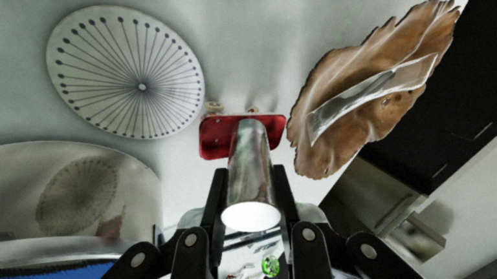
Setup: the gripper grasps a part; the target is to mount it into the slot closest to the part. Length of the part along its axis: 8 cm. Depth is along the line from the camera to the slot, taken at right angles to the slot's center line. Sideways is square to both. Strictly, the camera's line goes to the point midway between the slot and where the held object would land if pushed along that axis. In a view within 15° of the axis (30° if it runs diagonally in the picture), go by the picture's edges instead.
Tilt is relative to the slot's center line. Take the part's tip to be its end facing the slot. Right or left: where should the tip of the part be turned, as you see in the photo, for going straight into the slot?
left

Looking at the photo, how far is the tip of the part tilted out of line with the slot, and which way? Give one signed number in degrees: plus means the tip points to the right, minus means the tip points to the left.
22°

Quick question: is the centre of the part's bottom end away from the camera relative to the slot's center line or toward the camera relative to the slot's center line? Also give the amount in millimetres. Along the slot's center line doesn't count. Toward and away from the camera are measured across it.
Toward, 11.6 mm
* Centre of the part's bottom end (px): [249, 133]
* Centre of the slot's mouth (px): [247, 137]
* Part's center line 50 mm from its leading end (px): [250, 173]
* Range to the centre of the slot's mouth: 15.8 cm
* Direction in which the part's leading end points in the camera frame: [-0.01, -0.59, 0.81]
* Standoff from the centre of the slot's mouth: 11.3 mm
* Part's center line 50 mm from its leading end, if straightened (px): [280, 166]
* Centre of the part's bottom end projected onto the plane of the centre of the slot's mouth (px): [244, 127]
